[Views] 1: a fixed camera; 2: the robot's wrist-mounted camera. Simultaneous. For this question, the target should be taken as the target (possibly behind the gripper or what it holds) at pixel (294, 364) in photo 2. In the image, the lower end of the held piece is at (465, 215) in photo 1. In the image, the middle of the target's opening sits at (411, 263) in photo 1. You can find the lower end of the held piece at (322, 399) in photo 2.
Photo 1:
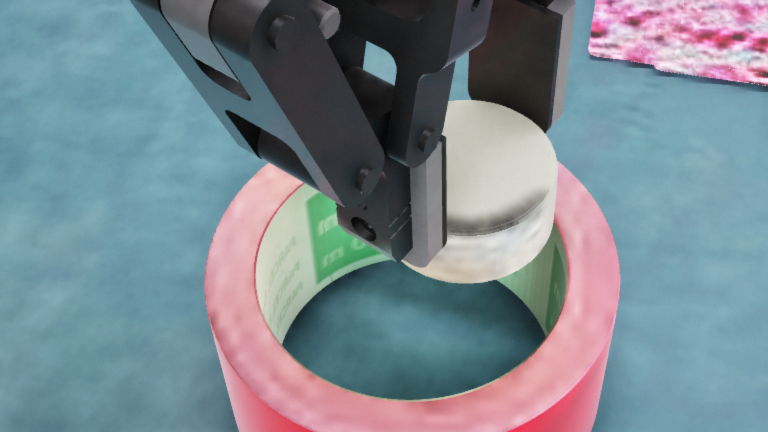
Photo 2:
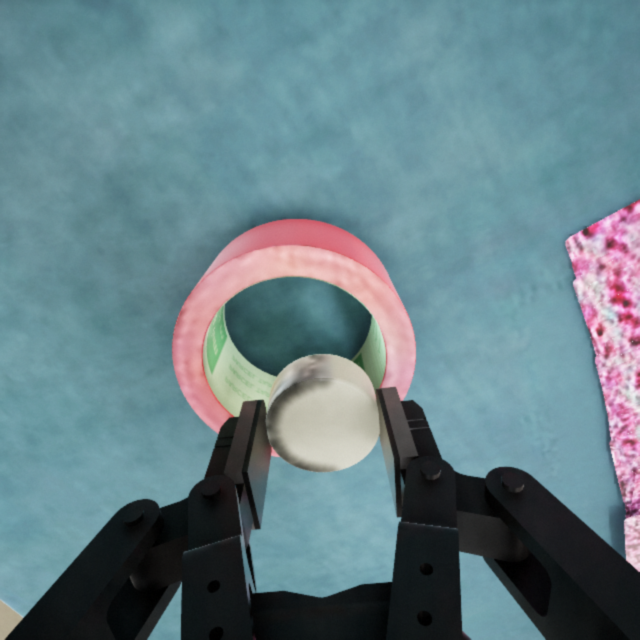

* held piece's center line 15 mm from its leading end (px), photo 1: (465, 172)
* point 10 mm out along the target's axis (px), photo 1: (410, 237)
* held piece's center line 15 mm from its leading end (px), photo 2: (323, 423)
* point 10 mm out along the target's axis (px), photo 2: (293, 376)
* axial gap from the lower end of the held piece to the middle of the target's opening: 14.5 mm
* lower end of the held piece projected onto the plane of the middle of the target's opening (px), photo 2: (321, 379)
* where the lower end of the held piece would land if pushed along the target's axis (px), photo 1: (464, 252)
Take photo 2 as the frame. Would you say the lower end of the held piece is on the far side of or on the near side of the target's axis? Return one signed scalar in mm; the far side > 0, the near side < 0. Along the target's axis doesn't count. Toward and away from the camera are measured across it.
+7.1
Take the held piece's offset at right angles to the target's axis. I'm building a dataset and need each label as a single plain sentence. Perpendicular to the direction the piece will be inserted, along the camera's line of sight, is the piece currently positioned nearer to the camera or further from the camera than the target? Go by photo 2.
It is positioned further from the camera.
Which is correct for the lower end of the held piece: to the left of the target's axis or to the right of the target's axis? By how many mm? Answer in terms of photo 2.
right, 11.2 mm
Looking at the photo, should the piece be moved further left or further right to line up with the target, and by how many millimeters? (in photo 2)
Further left, 11.2 mm
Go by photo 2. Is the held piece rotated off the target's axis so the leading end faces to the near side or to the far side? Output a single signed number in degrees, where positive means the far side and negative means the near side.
+1
